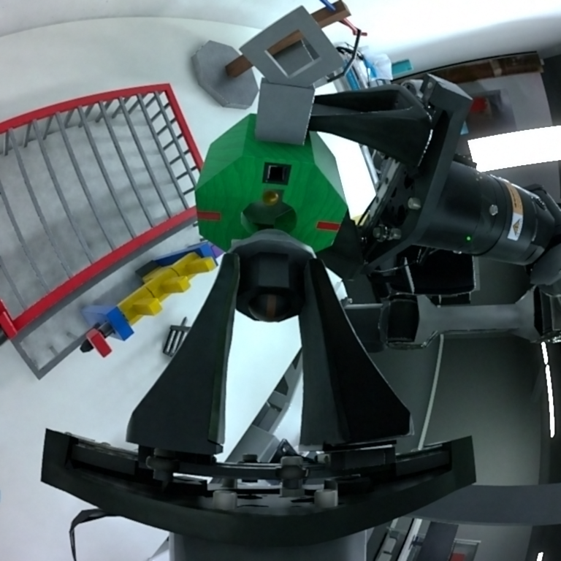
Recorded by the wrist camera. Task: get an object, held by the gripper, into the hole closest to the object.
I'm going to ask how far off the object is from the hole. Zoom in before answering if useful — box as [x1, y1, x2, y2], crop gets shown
[160, 150, 390, 380]
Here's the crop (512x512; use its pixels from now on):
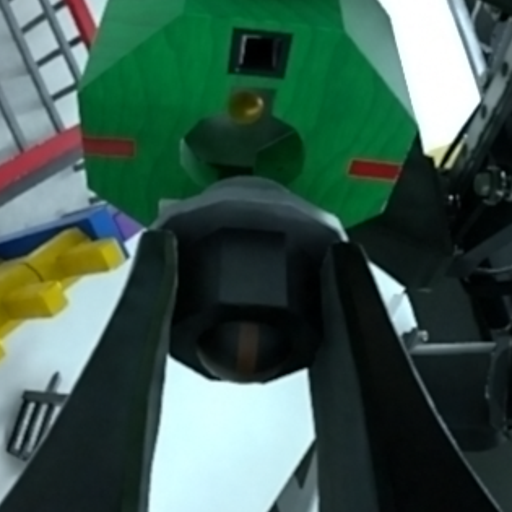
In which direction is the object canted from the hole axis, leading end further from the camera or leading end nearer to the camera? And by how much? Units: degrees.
further, 4 degrees
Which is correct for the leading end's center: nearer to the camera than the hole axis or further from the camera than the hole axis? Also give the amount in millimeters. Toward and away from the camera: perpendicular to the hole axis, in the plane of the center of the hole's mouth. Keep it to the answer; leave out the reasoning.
further, 8.0 mm
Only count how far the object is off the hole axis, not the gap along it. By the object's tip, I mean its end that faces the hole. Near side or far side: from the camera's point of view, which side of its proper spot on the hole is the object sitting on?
Far side
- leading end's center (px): (246, 213)
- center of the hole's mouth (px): (243, 156)
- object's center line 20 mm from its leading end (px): (245, 292)
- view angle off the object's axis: 46 degrees
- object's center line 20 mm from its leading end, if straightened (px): (245, 297)
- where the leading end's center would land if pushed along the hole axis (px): (247, 182)
